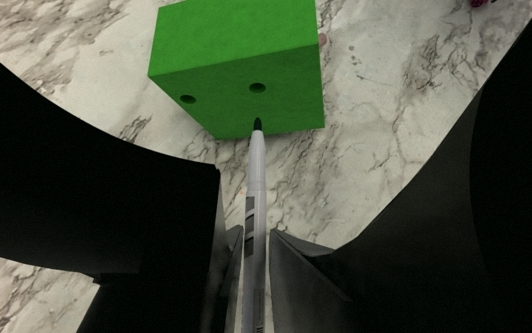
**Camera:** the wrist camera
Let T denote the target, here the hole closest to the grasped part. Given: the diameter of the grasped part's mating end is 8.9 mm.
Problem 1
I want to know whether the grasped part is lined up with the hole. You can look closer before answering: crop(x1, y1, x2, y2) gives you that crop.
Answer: crop(170, 40, 320, 190)
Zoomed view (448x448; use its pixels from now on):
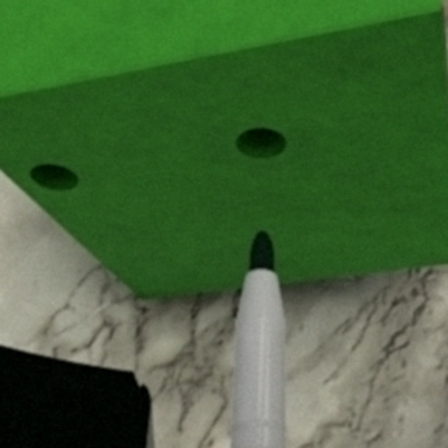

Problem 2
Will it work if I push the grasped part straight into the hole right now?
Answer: No. Swing the grasped part's rear end 2.4° nearer to the camera, pivoting on its leading end. Shift the grasped part 4.0 mm further from the camera. Then slide it straight in.
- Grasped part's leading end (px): (262, 230)
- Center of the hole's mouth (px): (261, 143)
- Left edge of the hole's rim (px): (235, 143)
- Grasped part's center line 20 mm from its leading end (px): (260, 336)
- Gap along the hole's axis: 20.8 mm
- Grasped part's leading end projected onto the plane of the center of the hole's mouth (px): (263, 130)
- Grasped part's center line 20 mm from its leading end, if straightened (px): (262, 335)
